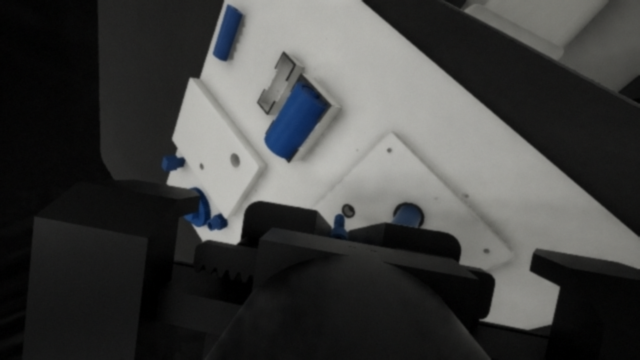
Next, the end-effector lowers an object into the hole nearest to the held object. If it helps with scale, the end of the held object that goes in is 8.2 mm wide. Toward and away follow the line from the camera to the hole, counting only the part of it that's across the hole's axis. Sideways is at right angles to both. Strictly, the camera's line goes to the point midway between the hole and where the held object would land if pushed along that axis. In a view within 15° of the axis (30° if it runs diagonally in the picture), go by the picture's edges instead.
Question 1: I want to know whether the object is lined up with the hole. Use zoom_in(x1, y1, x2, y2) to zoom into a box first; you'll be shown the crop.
zoom_in(260, 170, 360, 270)
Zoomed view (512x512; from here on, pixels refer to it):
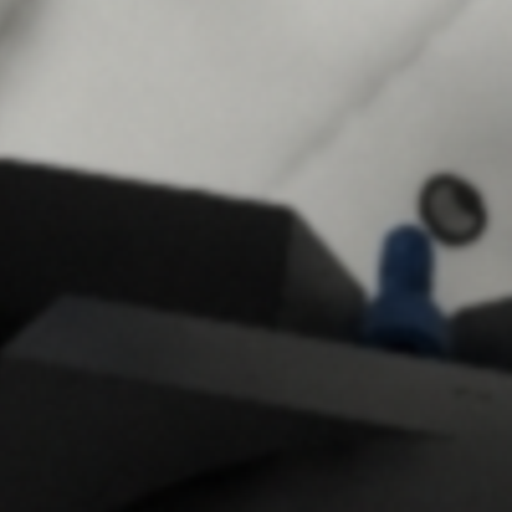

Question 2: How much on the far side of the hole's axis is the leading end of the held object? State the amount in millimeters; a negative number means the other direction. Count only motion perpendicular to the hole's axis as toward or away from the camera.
-0.5

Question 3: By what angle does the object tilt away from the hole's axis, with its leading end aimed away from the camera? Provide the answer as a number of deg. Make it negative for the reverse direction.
+12

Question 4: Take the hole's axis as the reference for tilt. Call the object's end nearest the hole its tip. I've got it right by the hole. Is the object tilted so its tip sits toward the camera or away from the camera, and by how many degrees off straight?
Tip away from the camera, 12°

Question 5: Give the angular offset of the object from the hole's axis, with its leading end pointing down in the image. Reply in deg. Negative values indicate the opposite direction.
-24

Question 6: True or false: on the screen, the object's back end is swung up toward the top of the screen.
False

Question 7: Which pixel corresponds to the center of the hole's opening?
x=451, y=210

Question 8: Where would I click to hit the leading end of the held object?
x=408, y=247

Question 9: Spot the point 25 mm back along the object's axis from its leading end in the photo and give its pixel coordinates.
x=402, y=347

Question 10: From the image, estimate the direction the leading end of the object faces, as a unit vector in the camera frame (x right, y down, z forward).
[0.12, -0.38, 0.92]

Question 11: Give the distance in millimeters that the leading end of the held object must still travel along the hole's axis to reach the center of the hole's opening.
17.7 mm

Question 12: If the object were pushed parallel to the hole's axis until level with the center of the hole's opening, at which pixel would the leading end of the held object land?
x=455, y=210

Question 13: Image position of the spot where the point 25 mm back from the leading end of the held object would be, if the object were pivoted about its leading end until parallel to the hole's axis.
x=326, y=310
